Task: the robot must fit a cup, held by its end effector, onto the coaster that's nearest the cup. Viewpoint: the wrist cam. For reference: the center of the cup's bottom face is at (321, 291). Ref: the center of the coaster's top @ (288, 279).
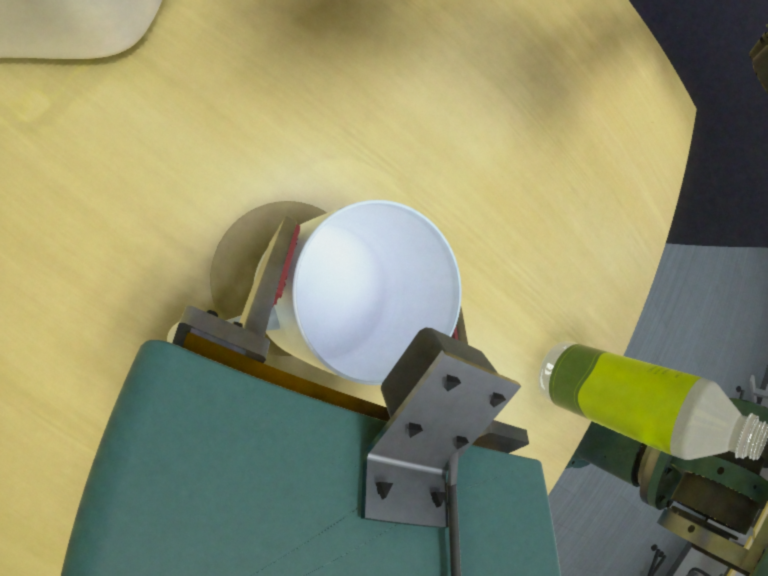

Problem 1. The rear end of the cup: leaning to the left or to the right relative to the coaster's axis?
right
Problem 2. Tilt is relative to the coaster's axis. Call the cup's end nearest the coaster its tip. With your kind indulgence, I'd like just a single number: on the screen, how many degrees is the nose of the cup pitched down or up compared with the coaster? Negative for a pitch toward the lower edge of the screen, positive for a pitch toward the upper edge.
-6°
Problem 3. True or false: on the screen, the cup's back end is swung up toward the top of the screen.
True
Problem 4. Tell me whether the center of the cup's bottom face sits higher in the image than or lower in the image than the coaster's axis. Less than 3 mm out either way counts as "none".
lower
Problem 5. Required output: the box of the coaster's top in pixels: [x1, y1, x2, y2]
[210, 201, 362, 356]
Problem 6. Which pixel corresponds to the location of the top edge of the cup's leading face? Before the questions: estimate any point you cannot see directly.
(319, 223)
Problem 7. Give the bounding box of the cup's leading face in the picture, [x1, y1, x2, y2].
[253, 223, 383, 360]
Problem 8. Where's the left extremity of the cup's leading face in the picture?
(252, 294)
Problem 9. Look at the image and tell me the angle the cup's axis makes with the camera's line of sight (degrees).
16
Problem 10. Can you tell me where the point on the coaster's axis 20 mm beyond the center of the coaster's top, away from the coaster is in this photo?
(293, 282)
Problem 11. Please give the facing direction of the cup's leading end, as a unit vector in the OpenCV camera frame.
[-0.43, 0.00, 0.90]
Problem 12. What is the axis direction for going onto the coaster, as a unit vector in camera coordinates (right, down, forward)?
[-0.38, -0.10, 0.92]
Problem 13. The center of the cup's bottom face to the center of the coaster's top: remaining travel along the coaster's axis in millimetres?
Unclear when looking along the axis: probably 10 to 36 mm. A look from the side would help.
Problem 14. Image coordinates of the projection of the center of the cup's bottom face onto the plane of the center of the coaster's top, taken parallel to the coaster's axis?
(317, 289)
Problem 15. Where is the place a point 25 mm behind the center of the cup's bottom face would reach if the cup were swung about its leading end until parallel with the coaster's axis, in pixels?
(331, 296)
